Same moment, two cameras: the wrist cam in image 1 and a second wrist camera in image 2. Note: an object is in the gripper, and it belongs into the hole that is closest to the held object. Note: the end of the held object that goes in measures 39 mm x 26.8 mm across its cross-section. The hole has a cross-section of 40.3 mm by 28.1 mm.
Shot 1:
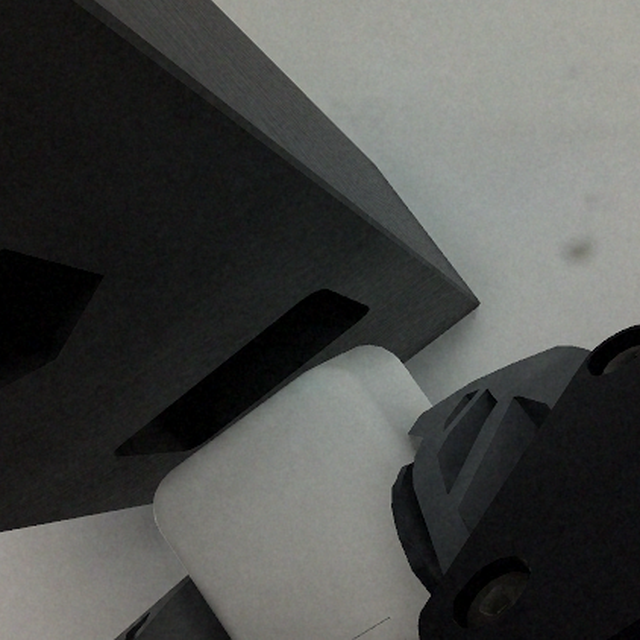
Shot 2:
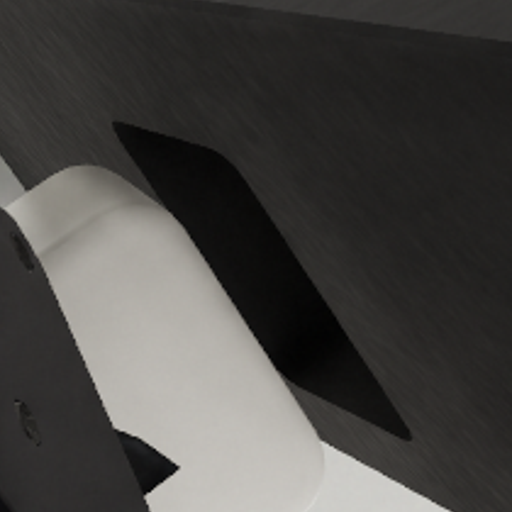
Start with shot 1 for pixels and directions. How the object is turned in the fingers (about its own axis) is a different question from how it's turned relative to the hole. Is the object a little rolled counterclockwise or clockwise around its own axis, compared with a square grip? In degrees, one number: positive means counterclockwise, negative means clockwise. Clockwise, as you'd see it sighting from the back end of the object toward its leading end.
7.5

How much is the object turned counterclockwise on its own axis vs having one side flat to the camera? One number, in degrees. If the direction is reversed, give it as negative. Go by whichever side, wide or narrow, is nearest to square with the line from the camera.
24.6

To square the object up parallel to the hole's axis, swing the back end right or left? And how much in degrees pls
left, 1.2°

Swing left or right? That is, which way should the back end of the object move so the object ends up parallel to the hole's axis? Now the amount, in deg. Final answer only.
left, 1.2°

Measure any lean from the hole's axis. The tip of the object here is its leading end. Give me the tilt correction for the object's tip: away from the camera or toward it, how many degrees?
Away from the camera, 10.2°

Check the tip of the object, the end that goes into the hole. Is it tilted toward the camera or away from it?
Toward the camera

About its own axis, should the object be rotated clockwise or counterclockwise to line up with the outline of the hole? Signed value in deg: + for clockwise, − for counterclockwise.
6.3

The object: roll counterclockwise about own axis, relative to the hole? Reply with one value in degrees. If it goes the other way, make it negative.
6.3
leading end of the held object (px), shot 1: [262, 408]
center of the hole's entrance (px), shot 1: [249, 378]
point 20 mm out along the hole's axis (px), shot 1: [320, 486]
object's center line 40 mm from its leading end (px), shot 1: [414, 630]
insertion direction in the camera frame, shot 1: [-0.56, -0.79, 0.27]
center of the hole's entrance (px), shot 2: [258, 278]
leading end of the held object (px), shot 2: [220, 305]
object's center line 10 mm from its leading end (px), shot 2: [143, 360]
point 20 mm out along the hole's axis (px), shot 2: [121, 404]
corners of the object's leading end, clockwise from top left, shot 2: [107, 155], [169, 199], [344, 469], [263, 393]
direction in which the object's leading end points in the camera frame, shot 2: [0.81, -0.57, 0.12]
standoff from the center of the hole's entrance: 5 mm
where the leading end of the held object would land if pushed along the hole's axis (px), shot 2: [256, 273]
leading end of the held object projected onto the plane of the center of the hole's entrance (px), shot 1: [244, 381]
